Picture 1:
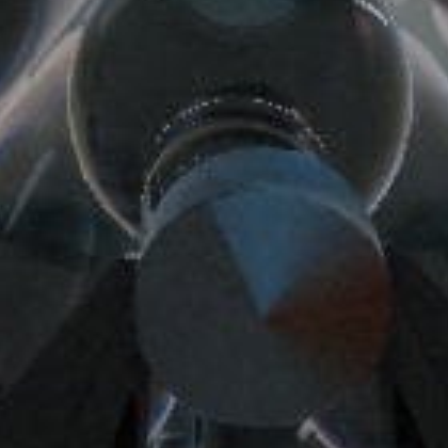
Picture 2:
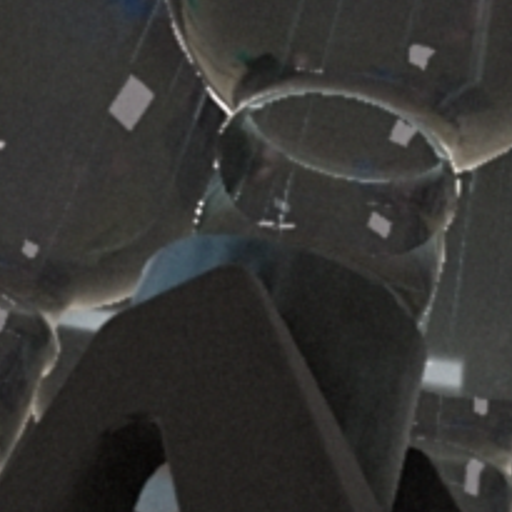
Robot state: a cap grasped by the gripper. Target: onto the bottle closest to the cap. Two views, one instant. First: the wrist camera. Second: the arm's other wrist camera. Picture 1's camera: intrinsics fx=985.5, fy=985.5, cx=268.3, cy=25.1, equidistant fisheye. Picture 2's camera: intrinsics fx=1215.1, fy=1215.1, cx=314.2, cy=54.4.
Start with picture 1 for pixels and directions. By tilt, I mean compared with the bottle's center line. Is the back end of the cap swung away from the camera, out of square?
No
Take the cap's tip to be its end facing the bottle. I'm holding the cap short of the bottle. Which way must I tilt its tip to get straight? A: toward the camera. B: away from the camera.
A
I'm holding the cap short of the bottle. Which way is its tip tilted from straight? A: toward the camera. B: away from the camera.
B
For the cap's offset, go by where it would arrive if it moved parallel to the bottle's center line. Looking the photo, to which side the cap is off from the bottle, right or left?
Right
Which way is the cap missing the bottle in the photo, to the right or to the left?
It's missing it to the right.
